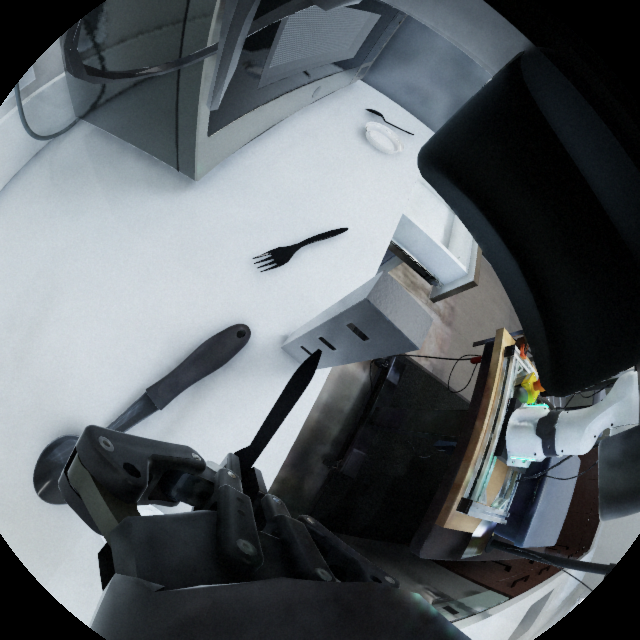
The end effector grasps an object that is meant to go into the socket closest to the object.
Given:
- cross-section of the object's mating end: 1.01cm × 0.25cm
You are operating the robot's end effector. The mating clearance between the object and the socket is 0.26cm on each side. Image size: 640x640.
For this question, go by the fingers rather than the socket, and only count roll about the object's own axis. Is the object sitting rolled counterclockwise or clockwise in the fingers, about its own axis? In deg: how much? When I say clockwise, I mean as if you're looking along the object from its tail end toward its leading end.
Can't tell exactly from this view: probably between 8° clockwise and 28° counterclockwise. I'd look again from closer, or from another side.
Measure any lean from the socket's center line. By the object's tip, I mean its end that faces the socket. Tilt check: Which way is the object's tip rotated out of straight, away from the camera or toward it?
The tip is rotated 12° away from the camera.
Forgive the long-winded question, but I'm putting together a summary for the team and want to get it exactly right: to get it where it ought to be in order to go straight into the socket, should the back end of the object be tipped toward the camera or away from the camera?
Away
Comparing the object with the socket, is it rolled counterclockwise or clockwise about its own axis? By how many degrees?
Hard to tell from this view: probably between 17° clockwise and 19° counterclockwise. A closer look or another angle would help.
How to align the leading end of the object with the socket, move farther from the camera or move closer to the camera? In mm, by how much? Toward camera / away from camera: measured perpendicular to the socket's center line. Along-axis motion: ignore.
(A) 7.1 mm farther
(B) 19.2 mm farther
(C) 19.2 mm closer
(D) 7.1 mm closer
D
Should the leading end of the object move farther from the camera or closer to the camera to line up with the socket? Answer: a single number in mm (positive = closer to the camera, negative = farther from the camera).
7.1
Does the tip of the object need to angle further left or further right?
Further right
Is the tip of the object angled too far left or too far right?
Too far left
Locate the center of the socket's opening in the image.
(327, 343)
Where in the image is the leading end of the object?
(319, 350)
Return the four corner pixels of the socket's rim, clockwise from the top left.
(317, 338), (321, 336), (337, 349), (332, 350)
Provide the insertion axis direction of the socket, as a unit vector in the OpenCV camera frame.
[0.55, -0.73, 0.42]
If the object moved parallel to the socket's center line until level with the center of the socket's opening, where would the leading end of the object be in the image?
(323, 345)
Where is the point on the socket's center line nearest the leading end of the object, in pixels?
(323, 349)
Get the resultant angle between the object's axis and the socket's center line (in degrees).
12
